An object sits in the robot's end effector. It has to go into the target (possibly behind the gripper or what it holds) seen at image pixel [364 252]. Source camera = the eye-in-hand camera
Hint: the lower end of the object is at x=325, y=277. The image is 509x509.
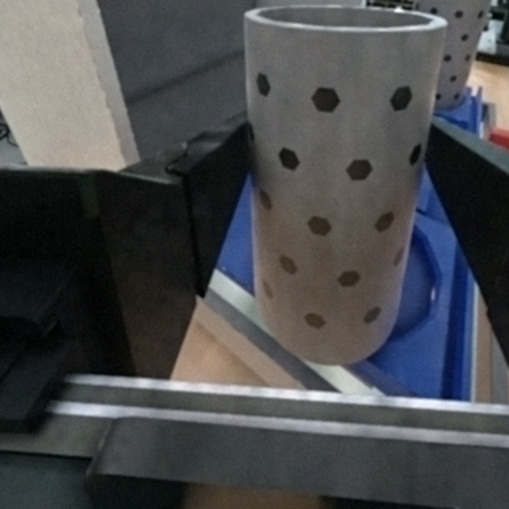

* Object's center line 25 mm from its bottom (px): x=328, y=230
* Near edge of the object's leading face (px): x=307, y=361
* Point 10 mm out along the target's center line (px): x=367, y=238
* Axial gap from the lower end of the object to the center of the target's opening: 5.6 mm
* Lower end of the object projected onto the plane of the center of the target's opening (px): x=324, y=285
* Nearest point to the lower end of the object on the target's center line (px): x=366, y=244

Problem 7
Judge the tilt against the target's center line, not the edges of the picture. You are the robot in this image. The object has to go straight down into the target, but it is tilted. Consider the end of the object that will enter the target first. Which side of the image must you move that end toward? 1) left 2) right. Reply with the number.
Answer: 1

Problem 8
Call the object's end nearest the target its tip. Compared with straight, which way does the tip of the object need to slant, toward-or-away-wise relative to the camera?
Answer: Away from the camera

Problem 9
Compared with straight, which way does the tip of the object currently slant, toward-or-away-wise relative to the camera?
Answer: Toward the camera

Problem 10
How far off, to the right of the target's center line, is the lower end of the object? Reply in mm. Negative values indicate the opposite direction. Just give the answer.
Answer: -15.0

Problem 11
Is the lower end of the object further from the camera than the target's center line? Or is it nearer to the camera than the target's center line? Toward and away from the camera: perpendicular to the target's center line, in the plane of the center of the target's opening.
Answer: Nearer
